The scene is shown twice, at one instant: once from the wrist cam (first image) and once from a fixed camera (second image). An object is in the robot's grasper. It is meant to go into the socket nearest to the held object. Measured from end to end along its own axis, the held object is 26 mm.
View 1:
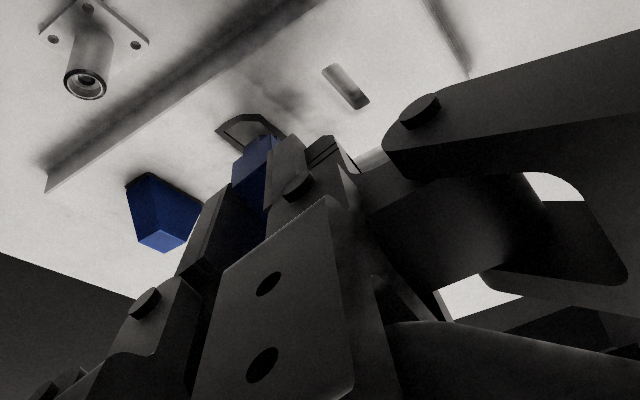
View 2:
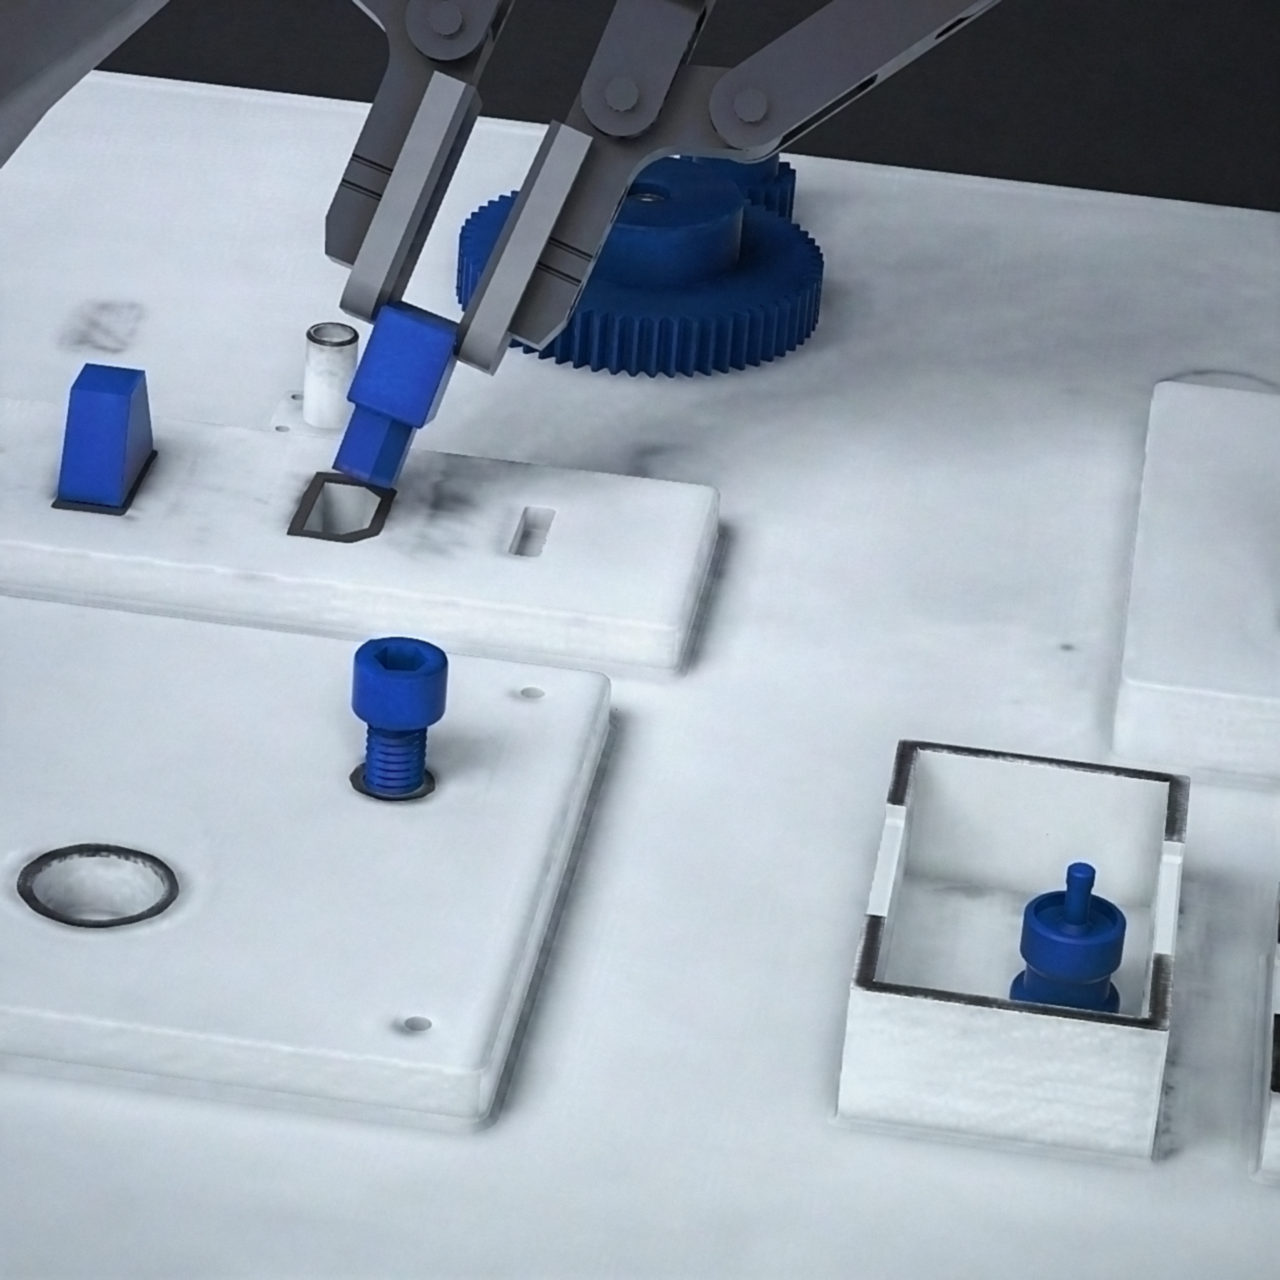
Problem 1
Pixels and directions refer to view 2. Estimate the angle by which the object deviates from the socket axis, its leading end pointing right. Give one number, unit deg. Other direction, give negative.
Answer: -18

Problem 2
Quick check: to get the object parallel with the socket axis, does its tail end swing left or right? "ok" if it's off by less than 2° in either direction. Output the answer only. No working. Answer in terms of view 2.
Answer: Left

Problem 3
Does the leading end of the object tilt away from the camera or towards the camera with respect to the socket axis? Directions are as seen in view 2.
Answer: Towards

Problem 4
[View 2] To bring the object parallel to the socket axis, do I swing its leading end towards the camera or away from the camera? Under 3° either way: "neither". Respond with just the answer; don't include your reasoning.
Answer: Away

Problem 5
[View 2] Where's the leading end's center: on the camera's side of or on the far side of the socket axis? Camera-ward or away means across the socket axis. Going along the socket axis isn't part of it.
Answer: Camera's side

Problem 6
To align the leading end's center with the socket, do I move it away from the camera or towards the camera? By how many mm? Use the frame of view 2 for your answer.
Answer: 3.4 mm away
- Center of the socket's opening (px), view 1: (259,141)
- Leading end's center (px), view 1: (277,160)
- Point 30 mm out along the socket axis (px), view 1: (265,233)
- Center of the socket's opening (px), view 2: (344,507)
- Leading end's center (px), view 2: (365,474)
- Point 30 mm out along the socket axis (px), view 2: (353,326)
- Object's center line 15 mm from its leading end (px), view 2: (401,382)
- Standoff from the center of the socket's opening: 7.3 mm
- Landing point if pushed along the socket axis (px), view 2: (363,518)
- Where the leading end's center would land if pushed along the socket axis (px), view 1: (275,140)
